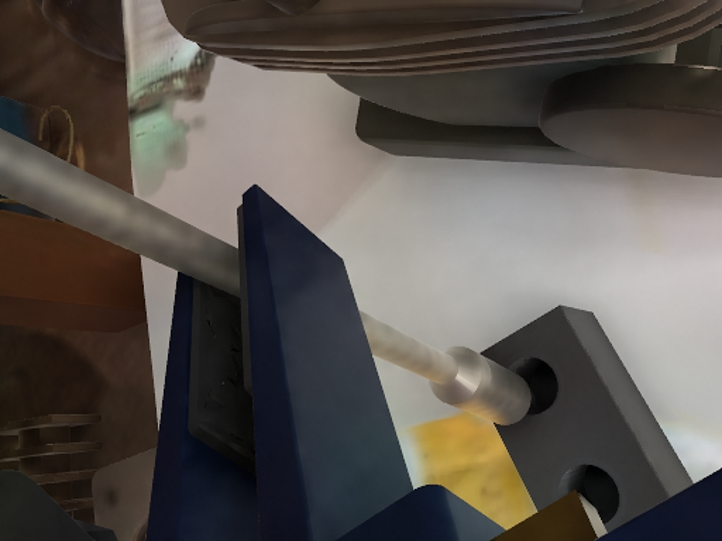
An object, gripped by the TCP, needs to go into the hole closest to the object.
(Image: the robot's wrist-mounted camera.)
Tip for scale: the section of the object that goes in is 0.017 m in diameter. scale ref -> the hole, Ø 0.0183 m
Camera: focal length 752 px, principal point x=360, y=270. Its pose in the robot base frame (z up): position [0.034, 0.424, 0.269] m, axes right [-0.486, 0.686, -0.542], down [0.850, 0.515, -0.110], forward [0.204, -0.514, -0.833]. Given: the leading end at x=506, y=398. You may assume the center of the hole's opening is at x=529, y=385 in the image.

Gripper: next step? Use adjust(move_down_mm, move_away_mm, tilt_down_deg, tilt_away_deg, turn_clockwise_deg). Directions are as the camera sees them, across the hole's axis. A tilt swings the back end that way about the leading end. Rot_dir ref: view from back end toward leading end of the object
adjust(-3.5, -6.6, 12, -1, 0)
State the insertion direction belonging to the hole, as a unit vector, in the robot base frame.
[0.00, 0.00, -1.00]
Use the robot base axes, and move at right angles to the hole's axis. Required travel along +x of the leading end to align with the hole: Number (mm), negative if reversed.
-6.9
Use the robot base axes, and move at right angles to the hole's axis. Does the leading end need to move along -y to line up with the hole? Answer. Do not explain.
No
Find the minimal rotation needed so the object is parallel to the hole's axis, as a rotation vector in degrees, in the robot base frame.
[-8, 9, 0]
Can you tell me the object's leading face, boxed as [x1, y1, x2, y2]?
[482, 372, 531, 425]
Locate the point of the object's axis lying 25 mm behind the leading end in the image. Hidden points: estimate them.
x=471, y=383
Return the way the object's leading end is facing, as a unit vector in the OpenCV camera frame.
[0.56, 0.31, 0.77]
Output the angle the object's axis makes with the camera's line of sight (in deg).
26
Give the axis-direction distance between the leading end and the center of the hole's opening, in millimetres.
4.0
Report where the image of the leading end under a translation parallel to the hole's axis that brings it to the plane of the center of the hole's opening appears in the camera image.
x=511, y=398
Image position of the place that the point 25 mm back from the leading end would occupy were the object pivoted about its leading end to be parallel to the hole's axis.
x=473, y=401
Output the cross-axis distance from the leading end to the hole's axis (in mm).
7.5
